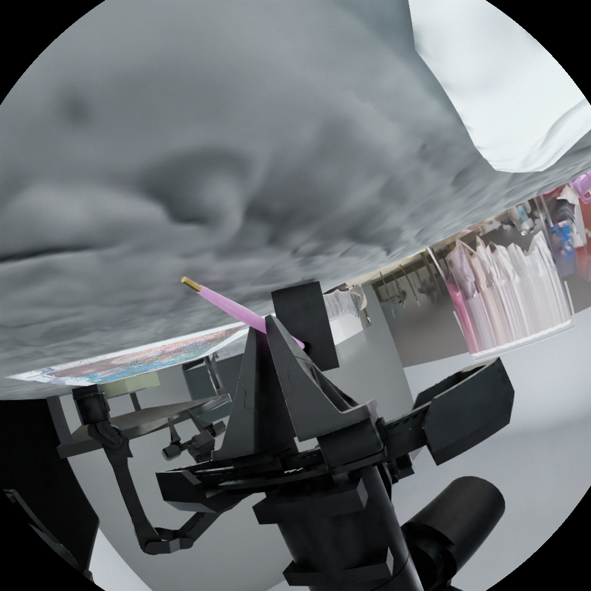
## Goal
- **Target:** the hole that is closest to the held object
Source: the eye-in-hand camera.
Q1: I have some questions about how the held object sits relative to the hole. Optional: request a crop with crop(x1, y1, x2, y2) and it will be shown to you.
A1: crop(260, 290, 360, 390)
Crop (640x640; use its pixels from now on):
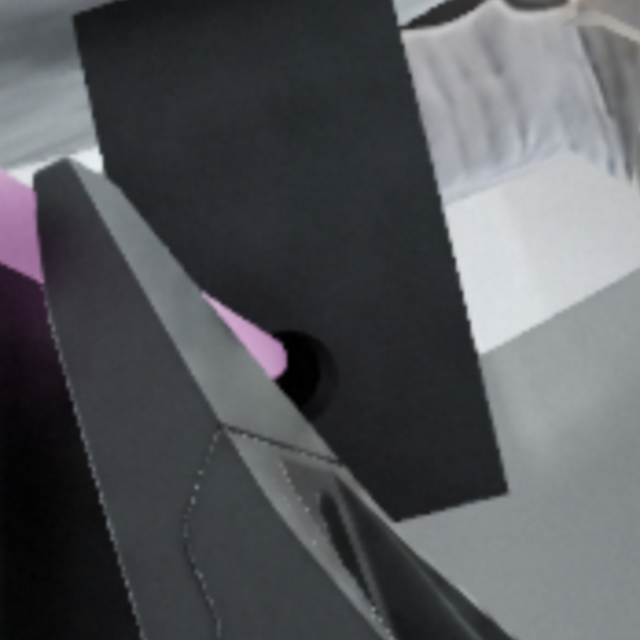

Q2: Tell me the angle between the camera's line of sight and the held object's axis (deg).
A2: 24.9 degrees

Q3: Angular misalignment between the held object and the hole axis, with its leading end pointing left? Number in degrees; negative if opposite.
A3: -24.3

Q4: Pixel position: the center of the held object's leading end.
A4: (268, 360)

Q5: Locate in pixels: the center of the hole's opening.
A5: (290, 378)

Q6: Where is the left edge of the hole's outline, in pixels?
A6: (241, 378)

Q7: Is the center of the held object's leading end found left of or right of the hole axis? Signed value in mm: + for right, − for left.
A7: -2.8

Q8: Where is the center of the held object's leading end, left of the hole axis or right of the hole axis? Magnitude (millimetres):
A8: left, 2.8 mm

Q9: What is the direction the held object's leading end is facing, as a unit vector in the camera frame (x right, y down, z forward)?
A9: [0.40, 0.38, 0.84]

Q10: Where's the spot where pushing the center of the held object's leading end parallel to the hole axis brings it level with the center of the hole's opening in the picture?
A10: (267, 360)

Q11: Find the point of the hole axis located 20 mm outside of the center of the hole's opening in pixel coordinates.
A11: (300, 383)

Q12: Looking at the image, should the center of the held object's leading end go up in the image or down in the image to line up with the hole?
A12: down

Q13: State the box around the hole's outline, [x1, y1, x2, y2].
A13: [242, 330, 338, 426]

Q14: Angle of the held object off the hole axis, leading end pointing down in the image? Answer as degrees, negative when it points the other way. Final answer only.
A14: 12.3

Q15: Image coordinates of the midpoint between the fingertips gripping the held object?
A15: (28, 189)

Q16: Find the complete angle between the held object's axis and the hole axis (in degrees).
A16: 27.6 degrees
